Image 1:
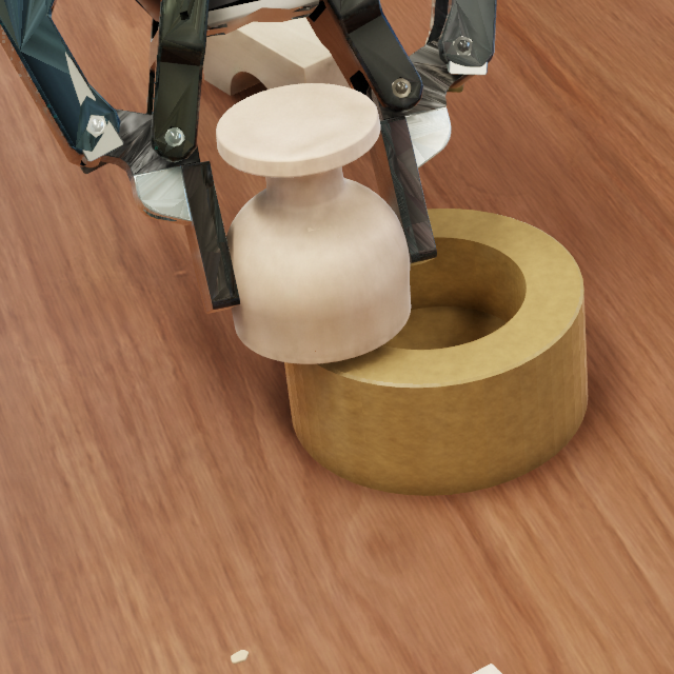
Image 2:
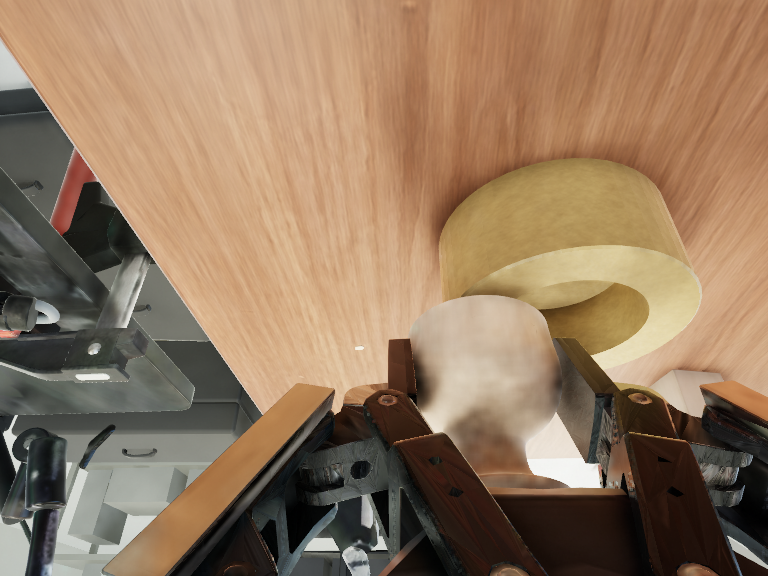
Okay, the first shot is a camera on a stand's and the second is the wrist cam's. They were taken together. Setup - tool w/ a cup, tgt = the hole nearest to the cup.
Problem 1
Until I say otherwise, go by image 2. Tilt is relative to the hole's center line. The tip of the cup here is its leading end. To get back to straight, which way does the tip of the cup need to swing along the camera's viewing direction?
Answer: Toward the camera
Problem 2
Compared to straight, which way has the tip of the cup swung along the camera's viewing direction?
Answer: Away from the camera
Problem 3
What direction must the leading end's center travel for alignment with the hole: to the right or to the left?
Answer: Right
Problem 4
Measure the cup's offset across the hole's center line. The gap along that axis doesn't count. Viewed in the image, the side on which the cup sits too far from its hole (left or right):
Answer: Left
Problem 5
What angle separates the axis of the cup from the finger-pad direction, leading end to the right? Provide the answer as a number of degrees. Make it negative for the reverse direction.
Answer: 0.4
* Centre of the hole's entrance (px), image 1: [429, 291]
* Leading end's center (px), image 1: [322, 315]
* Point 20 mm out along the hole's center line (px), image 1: [424, 229]
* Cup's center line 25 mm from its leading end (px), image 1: [311, 233]
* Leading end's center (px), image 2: [476, 336]
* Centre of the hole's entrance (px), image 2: [566, 325]
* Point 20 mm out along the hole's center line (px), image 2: [579, 380]
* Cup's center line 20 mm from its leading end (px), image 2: [483, 390]
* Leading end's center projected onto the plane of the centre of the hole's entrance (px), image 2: [475, 330]
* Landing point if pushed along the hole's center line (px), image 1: [323, 322]
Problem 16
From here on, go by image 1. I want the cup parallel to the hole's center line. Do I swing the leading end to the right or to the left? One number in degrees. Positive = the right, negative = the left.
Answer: -0.8
